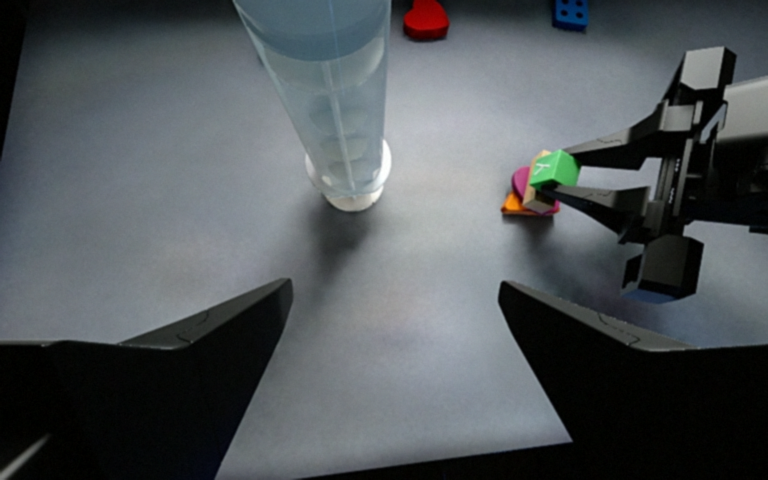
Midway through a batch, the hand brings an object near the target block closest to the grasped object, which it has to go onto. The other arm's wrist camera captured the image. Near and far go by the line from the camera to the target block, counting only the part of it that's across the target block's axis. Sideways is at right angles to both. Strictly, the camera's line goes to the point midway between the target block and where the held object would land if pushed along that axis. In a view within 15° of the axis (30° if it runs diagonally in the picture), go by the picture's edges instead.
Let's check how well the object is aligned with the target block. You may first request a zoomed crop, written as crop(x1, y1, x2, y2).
crop(490, 110, 620, 240)
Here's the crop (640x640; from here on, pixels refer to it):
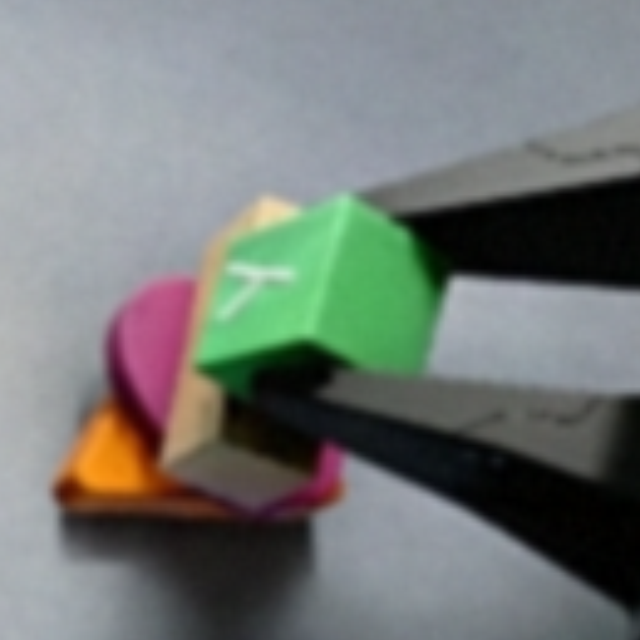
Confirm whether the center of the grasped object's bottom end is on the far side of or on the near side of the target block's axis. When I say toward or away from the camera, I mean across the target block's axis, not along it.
near side
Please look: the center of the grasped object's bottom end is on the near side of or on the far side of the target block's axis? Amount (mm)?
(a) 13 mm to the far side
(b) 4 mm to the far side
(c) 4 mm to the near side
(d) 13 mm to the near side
d
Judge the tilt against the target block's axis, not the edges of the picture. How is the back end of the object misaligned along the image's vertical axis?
Tilted down
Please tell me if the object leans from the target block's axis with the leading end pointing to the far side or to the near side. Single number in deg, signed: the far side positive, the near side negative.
-7.0
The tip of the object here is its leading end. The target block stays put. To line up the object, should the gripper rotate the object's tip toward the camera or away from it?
Rotate the tip 7.0° away from the camera.
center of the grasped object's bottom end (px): [260, 334]
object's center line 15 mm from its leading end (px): [329, 315]
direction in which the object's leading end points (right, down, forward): [-0.28, 0.02, 0.96]
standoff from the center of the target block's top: 9 mm
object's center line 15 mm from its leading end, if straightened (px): [310, 300]
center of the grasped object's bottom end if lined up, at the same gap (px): [320, 315]
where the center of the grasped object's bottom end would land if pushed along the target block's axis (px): [234, 353]
